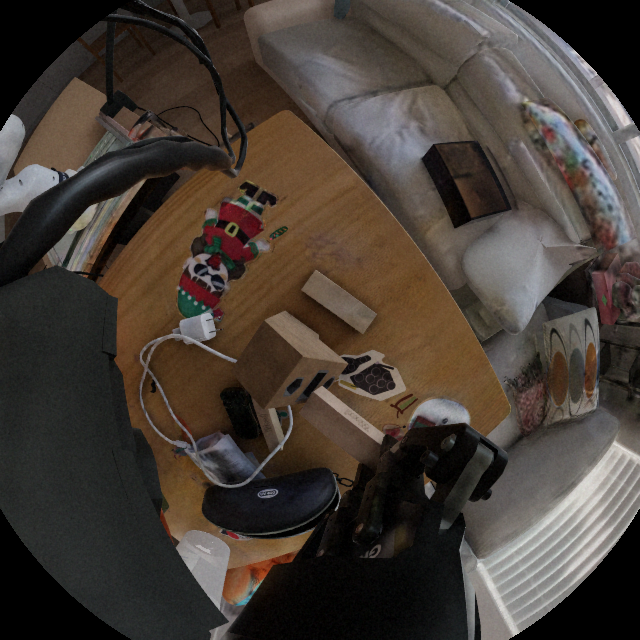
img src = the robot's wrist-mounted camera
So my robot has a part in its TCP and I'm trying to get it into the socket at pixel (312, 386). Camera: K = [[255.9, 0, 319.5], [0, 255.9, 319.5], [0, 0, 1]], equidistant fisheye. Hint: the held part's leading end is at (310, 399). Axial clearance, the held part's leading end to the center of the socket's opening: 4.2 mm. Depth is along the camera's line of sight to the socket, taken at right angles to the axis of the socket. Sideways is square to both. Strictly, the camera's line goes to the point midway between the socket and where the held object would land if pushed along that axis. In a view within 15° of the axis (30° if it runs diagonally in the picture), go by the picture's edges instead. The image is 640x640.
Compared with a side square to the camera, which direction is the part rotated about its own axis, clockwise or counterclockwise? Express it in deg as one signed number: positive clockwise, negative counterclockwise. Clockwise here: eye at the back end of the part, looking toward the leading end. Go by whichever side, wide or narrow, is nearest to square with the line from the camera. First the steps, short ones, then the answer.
Across its leading end, its midline runs from (303, 409) to (317, 388)
Square to the camera, that would run from (299, 411) to (320, 387)
So it's rolled about 35° counterclockwise
Final answer: -35
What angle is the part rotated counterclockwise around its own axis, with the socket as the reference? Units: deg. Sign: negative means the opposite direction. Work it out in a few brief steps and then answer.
Across its leading end, its midline runs from (303, 409) to (317, 388)
Matched to the socket, that would run from (301, 410) to (319, 387)
So it's rolled about 15° counterclockwise
Final answer: 15
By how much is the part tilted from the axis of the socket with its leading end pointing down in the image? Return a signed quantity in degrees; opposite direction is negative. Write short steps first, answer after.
Leading end at (310, 399)
50 mm back along its center line: (361, 440)
If it were straight, that would be at (359, 443)
The difference has a component of 3.9 px up in the image
At about 1.37 px/mm, that's 3.9 / 1.37 = 2.8 mm
Its back end leans asin(2.8 / 50) = 3° that way, so its leading end points down in the image
Final answer: 3
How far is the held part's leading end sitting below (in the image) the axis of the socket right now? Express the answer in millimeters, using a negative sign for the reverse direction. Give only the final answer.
8.7
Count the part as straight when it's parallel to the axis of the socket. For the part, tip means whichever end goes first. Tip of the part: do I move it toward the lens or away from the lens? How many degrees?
Away from the lens, 7°
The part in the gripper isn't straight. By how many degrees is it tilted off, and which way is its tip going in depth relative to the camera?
7°, tip toward the camera
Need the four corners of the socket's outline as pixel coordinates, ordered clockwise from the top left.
(318, 372), (326, 373), (307, 397), (297, 399)
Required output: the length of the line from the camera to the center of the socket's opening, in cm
19.4 cm
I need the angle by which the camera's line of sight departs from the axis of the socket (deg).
72°
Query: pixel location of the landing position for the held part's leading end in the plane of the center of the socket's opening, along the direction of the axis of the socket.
(306, 395)
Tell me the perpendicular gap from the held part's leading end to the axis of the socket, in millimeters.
10.4 mm
